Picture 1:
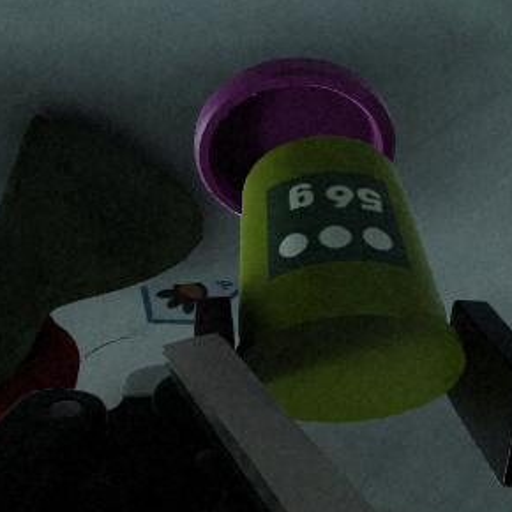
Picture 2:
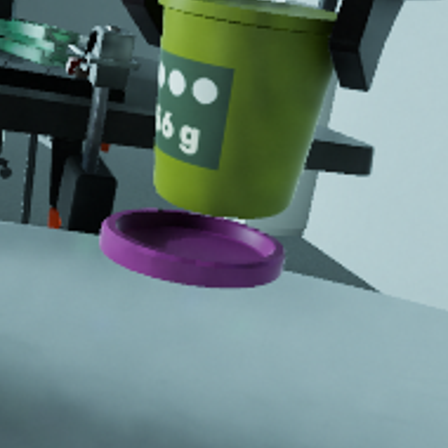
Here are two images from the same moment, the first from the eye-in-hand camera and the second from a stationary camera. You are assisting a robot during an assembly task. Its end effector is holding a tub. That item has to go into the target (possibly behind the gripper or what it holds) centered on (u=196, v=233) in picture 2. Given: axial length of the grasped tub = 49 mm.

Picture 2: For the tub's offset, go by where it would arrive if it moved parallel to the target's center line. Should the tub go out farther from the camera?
Yes
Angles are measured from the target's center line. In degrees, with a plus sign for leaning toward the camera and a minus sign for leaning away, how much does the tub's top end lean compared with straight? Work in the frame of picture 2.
+7°
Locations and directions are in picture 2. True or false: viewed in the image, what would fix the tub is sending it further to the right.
False
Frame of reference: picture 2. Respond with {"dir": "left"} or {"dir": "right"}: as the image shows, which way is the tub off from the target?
{"dir": "right"}
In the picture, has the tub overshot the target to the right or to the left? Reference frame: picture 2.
It has overshot to the right.
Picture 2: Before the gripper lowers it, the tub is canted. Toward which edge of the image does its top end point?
Left
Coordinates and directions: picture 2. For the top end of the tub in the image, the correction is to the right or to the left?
right
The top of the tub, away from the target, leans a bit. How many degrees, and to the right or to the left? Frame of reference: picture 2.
2° to the left
